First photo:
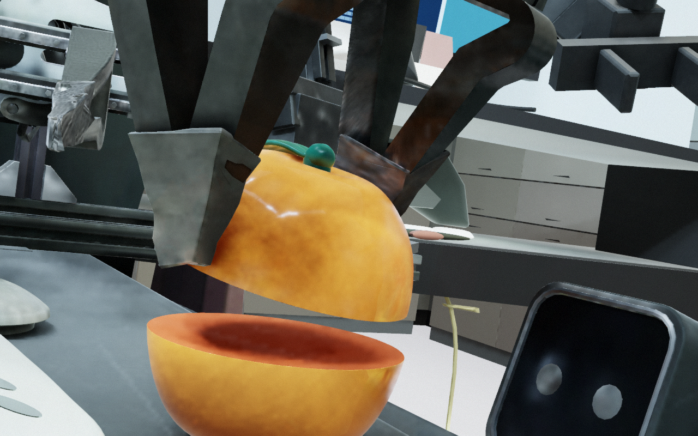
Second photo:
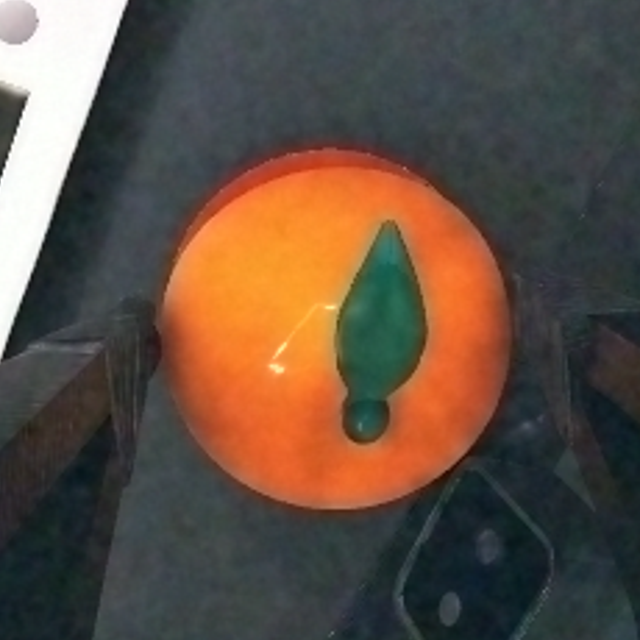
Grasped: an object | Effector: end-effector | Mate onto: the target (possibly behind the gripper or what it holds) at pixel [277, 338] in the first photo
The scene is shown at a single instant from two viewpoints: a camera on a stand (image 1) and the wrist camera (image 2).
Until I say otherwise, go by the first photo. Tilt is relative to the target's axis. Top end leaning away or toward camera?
toward

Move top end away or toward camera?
away

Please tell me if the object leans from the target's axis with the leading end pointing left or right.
left

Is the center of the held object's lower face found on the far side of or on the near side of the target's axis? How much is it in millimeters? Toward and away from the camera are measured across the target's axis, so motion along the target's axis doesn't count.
0 mm
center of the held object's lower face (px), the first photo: (284, 277)
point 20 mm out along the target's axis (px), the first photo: (289, 253)
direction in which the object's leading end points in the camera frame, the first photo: [-0.31, 0.94, 0.12]
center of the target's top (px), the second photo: (328, 309)
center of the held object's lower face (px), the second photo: (335, 331)
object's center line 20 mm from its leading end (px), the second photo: (350, 393)
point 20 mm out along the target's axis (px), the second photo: (338, 344)
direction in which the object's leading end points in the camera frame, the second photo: [-0.11, -0.43, 0.90]
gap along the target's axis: 14 mm
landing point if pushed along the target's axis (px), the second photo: (327, 307)
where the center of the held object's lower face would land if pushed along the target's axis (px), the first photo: (275, 337)
